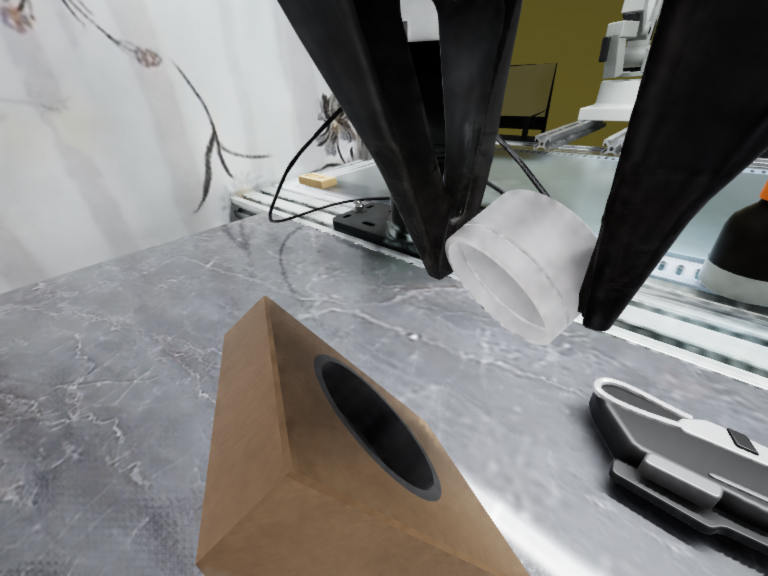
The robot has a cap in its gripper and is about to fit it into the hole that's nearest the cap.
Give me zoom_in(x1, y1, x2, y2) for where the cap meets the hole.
zoom_in(220, 180, 600, 560)
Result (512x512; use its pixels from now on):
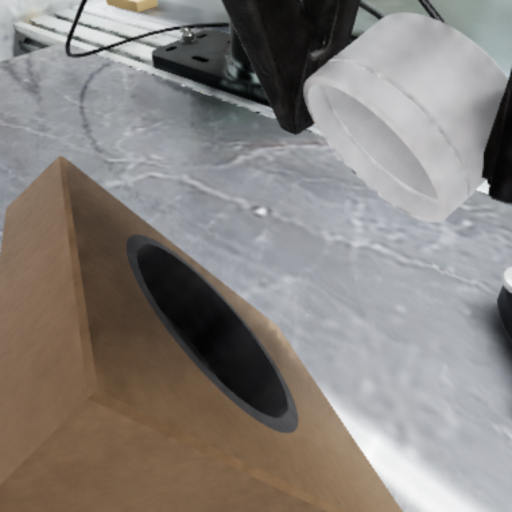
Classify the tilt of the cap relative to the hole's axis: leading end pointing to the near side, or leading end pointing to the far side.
Near side
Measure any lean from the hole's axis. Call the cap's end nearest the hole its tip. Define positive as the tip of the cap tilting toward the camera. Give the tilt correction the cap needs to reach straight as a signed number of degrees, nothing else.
-5
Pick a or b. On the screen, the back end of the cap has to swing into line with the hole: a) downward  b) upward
b
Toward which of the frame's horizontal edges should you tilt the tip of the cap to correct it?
Toward the bottom edge
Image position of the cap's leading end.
(366, 151)
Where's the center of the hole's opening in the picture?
(212, 321)
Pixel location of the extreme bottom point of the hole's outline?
(288, 408)
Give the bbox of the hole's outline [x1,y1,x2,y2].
[137, 244, 288, 417]
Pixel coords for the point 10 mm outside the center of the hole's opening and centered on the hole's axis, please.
(256, 277)
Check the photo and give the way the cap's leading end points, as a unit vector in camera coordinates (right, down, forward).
[-0.76, 0.64, -0.09]
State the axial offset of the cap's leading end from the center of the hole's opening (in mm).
37.4
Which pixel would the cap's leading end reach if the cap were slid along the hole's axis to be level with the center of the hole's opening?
(205, 311)
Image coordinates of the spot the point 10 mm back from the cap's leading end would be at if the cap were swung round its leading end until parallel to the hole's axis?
(409, 108)
